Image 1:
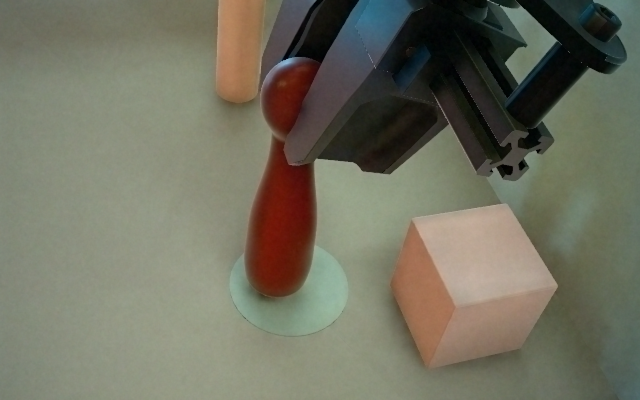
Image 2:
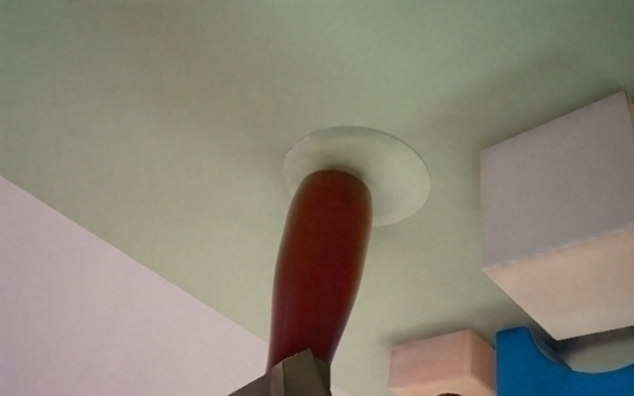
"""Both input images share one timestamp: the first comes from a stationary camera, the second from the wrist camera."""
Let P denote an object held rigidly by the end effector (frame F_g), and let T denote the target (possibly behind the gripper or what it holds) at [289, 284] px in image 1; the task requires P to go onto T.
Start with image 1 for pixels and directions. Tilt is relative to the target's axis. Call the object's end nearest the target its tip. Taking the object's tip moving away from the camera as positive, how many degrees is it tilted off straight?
-2°
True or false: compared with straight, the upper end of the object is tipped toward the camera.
False
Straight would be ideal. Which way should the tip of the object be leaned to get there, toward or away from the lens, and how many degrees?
Away from the lens, 2°
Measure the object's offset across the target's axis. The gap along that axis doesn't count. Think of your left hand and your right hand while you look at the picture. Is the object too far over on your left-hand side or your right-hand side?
It's too far over on the left-hand side.
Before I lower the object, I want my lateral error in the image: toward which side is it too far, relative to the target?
The left.
